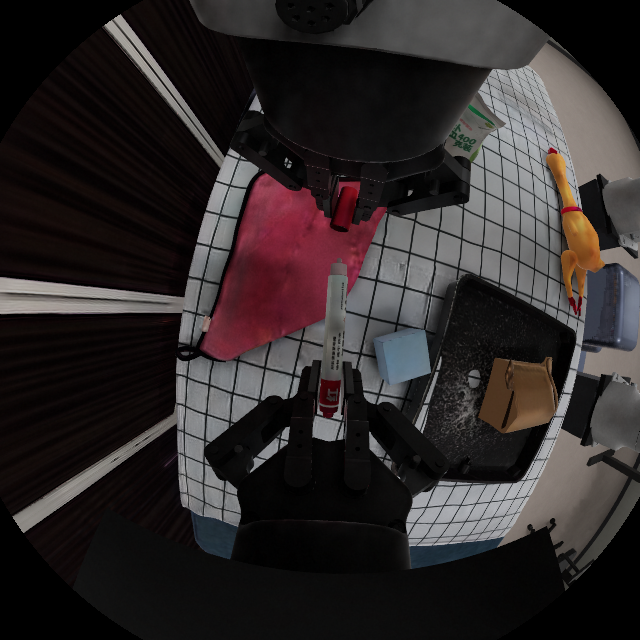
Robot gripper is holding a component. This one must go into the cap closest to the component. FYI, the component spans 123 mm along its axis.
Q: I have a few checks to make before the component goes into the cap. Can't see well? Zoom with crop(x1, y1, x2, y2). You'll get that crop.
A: crop(290, 210, 420, 340)
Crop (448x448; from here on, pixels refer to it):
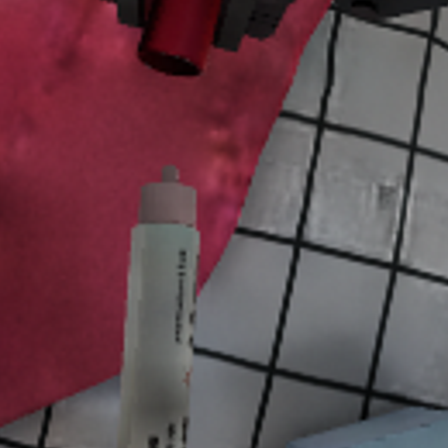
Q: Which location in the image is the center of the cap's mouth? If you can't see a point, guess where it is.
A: (170, 64)
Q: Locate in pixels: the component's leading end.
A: (170, 164)
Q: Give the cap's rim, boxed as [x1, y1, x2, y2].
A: [140, 52, 199, 76]
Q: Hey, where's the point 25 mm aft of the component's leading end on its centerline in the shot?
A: (163, 273)
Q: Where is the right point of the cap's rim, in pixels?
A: (199, 72)
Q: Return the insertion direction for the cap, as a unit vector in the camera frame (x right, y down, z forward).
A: [0.25, -0.97, -0.05]
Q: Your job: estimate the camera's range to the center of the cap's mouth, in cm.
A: 20.3 cm
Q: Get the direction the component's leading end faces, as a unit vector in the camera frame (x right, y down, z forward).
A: [0.07, -1.00, 0.04]
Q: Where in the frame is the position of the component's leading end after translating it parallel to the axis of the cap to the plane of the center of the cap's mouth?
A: (194, 70)
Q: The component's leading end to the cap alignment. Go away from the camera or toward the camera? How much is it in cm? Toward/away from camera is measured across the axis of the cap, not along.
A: Can't tell exactly from this view: probably between 0.60 cm toward and 0.50 cm away. I'd look again from closer, or from another side.
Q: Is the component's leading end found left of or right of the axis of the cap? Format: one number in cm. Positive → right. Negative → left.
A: 0.57
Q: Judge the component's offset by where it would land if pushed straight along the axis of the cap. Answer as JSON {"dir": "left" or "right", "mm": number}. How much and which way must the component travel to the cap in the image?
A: {"dir": "left", "mm": 5.7}
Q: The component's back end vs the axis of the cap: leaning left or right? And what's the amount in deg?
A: 10.6° right
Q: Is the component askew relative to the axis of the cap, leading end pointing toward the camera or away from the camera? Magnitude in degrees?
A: 4.9° away
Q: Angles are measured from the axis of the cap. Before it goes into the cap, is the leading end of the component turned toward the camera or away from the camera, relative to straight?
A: away
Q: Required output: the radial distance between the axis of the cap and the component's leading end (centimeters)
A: 0.58
